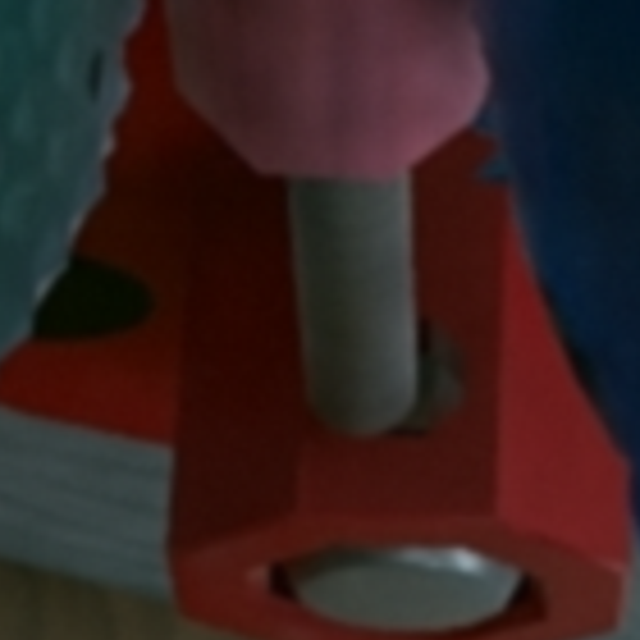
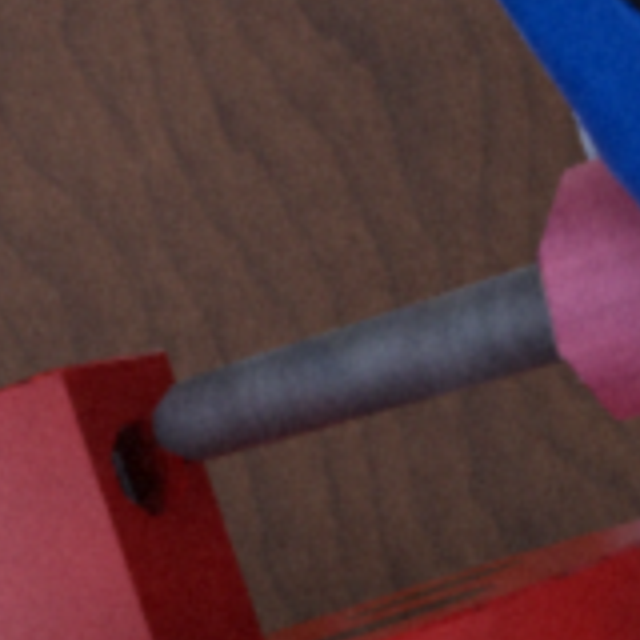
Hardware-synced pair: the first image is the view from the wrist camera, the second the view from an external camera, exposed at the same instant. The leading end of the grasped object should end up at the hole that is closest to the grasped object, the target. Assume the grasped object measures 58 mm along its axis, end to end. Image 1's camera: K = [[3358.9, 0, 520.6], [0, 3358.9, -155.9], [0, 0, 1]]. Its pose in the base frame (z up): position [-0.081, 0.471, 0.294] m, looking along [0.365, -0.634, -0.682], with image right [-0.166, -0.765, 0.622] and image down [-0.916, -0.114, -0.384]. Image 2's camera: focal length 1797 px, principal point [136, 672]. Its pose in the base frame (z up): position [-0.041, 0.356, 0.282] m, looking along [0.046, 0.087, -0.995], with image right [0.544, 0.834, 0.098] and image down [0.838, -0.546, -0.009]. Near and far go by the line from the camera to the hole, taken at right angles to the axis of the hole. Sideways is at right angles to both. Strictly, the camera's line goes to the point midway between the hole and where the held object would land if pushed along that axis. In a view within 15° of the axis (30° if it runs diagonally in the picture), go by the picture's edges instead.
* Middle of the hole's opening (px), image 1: [402, 375]
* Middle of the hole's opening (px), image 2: [150, 467]
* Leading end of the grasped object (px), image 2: [169, 427]
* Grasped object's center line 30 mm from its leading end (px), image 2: [603, 296]
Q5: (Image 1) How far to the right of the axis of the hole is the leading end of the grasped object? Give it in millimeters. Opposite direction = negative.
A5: -1.9
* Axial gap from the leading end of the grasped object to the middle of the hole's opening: 0.9 mm
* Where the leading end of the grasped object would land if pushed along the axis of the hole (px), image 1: [363, 413]
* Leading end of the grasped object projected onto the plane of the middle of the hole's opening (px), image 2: [159, 432]
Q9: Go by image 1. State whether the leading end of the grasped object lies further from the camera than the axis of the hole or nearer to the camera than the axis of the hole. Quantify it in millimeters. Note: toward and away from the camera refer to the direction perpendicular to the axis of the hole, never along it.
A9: Nearer, 1.8 mm
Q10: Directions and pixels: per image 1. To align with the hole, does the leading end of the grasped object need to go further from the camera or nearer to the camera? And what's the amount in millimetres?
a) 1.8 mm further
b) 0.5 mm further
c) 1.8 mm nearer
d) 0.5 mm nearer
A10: a
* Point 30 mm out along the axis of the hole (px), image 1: [397, 89]
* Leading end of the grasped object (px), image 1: [362, 406]
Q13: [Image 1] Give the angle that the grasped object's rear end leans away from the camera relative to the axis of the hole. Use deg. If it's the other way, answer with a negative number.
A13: 6
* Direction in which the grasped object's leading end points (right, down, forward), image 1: [-0.01, 0.59, 0.81]
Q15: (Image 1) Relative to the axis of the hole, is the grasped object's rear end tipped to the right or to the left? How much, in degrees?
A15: Left, 1°
